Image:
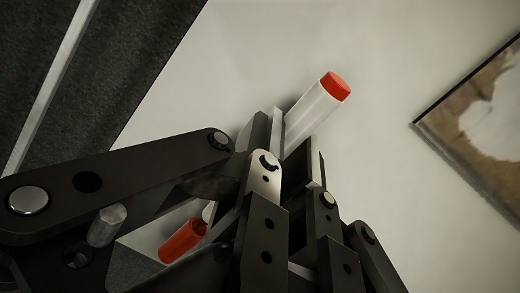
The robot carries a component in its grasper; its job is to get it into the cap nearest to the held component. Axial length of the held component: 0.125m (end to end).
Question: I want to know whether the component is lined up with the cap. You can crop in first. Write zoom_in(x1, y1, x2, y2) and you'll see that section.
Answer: zoom_in(150, 170, 250, 270)
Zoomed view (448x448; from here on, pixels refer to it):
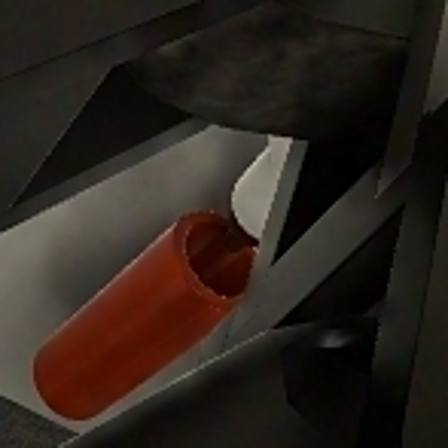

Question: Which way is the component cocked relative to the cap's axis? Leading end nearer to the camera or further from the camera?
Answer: Further

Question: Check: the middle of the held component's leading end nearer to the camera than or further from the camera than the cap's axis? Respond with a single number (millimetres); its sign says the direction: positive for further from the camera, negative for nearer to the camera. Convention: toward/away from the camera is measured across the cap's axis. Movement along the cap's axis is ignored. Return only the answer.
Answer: -2

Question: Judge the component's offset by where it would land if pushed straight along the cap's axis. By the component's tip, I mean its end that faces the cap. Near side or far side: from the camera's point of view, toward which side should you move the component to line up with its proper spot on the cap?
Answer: Far side
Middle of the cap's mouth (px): [220, 258]
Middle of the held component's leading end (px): [225, 251]
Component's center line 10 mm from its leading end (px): [259, 216]
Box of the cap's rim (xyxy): [186, 221, 252, 295]
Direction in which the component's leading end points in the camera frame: [-0.58, 0.63, 0.52]
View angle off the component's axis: 39°
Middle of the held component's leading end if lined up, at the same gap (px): [232, 248]
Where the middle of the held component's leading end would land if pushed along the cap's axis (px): [213, 260]
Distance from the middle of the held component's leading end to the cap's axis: 2 mm
